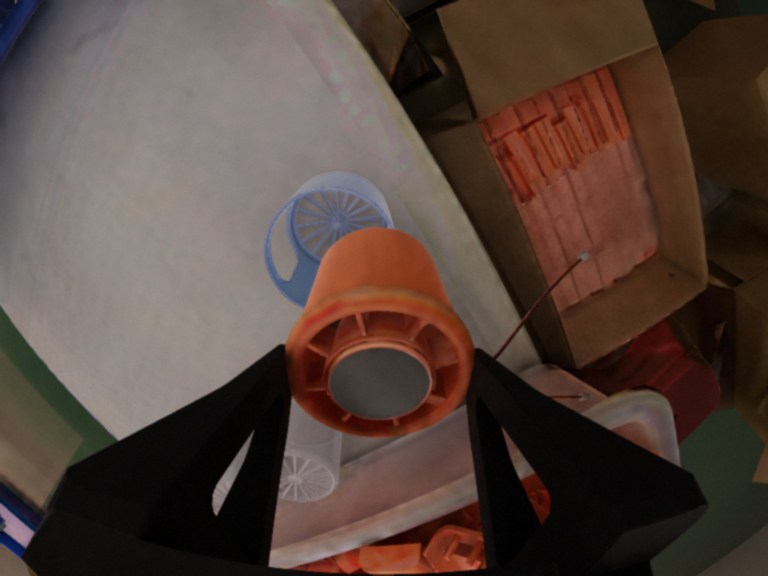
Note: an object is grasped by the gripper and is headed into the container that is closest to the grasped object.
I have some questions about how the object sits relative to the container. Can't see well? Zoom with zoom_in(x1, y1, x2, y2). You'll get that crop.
zoom_in(220, 90, 570, 440)
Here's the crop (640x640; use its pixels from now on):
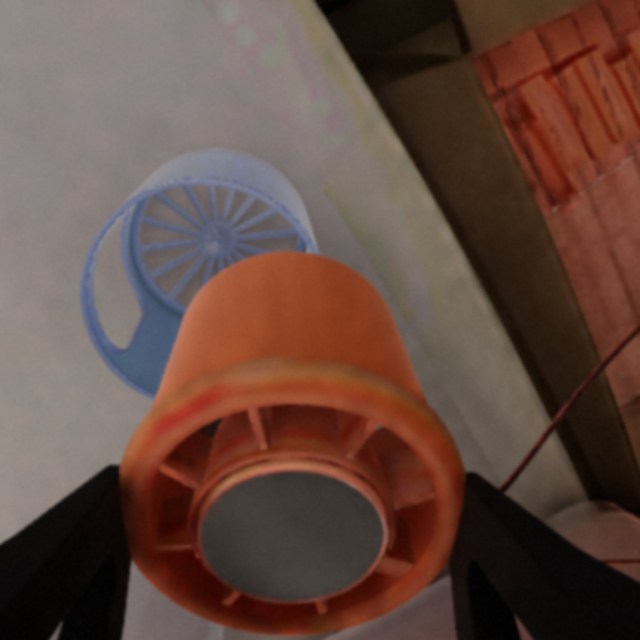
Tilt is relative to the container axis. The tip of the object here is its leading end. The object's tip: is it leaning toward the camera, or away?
toward
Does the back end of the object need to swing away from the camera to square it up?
No
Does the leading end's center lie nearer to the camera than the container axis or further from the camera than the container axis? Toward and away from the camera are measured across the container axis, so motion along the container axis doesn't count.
further
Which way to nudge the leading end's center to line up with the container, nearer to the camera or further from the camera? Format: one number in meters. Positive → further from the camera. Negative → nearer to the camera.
-0.0091
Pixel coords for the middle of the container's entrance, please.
(202, 301)
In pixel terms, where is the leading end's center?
(288, 353)
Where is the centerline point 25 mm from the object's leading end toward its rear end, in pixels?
(289, 417)
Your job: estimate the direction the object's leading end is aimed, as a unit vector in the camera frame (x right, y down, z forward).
[-0.02, -0.51, 0.86]
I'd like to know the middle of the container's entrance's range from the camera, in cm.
16.0 cm
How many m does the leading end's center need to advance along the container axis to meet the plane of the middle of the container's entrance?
0.0044 m
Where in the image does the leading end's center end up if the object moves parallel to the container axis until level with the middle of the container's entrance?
(287, 345)
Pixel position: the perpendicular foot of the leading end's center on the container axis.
(200, 308)
